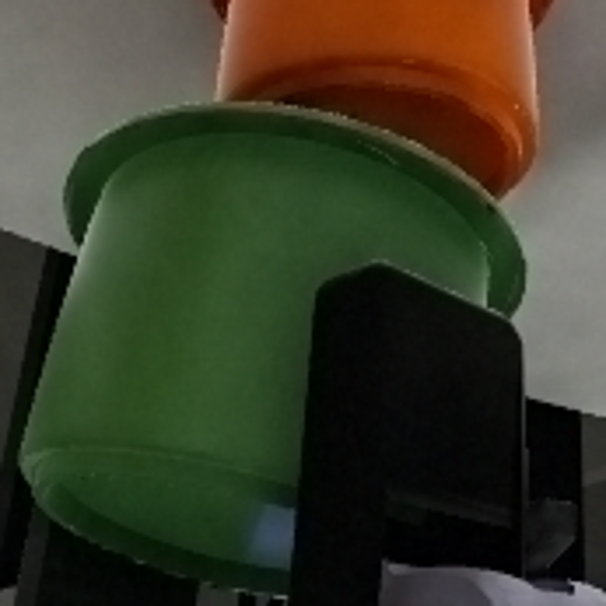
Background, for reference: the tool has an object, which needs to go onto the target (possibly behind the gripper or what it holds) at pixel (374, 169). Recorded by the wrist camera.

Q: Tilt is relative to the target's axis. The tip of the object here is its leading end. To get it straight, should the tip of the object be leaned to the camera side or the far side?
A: Lean it 5° to the camera side.
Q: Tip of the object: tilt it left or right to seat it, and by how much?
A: Left by 7°
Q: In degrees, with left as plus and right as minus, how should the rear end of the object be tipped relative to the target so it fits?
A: -7°
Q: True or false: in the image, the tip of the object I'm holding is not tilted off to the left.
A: True
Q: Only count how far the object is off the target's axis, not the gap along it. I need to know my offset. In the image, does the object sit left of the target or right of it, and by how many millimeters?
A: Left of it, 9.3 mm
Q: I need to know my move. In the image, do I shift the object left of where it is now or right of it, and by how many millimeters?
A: Right of it, 9.3 mm
